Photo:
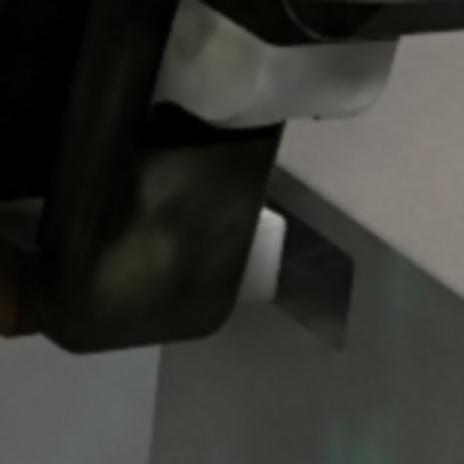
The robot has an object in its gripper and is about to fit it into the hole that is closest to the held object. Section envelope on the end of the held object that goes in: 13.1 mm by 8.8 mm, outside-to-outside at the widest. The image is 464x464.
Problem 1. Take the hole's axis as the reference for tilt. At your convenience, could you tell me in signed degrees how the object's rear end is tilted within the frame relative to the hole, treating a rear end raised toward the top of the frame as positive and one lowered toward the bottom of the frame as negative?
+9°
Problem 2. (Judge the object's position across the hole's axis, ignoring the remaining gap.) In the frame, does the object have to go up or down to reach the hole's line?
It has to go down in the frame.
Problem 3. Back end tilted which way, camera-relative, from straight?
Toward the camera.
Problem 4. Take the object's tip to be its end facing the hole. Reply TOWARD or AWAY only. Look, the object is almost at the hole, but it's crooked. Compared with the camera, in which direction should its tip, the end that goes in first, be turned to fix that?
TOWARD
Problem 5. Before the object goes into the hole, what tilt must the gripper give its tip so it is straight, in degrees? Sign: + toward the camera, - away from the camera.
+7°
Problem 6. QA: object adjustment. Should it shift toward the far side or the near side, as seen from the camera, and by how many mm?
Near side, 2 mm
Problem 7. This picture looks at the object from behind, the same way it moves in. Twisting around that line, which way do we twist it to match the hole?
Clockwise.
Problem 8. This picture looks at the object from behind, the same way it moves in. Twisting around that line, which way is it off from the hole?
Counterclockwise.
